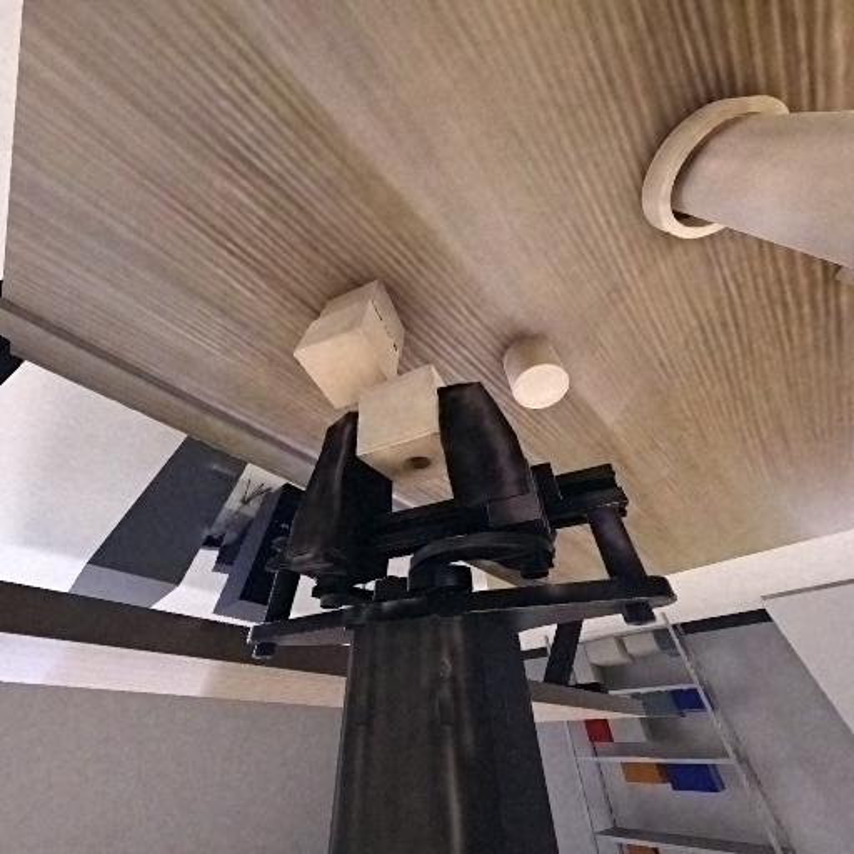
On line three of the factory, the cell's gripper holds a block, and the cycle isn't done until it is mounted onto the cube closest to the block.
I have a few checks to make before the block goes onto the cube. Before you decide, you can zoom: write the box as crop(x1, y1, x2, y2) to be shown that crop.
crop(220, 250, 600, 630)
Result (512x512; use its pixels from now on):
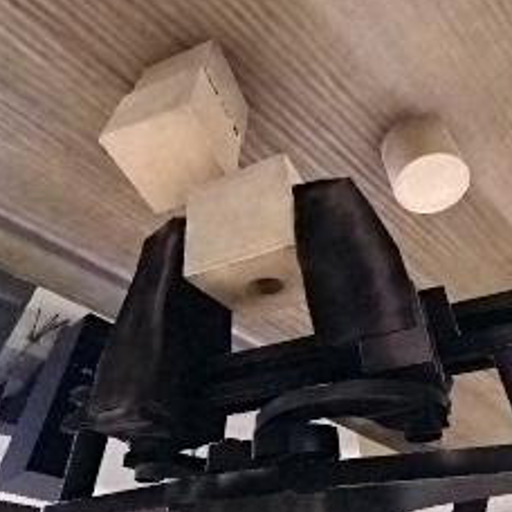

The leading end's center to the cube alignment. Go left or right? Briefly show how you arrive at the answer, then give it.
Leading end at [259, 201], cube at [169, 165]
Gap along the axis ≈ 11.5 mm
Pushed straight on, it lands at [260, 178]
Its miss has a component of 91.8 px right
Scale that way ≈ 3.36 px/mm
Offset = 91.8 / 3.36 = 27.3 mm
=> left

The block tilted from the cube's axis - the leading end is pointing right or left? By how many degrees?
7° left

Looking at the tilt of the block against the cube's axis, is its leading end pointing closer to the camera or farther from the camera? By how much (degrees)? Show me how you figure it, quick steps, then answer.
If it were straight, the block would be seen about 39° from end-on
It's seen about 51° from end-on
Its tail end leans 51 - 39 = 12° farther from the camera, so its leading end points closer to the camera
=> 12° closer
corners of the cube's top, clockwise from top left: [96, 139], [187, 104], [236, 189], [155, 215]
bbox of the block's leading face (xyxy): [185, 149, 324, 241]
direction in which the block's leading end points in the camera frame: [-0.08, -0.83, 0.55]
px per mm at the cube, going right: 3.5
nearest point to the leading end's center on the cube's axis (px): [161, 189]
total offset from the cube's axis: 27.5 mm
